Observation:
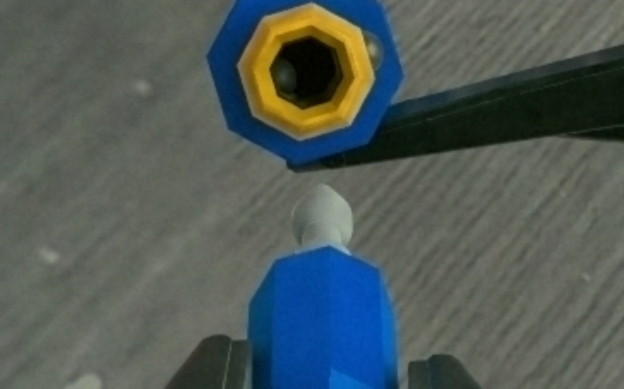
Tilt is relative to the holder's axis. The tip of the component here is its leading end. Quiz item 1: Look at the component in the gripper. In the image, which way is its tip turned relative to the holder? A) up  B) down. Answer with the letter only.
A
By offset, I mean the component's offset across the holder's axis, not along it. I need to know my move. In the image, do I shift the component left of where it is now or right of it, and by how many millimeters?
Left of it, 1 mm
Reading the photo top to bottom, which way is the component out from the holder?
Toward the bottom
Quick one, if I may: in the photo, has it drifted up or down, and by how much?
Down, 7 mm
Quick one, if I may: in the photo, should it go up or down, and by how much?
Up, 7 mm
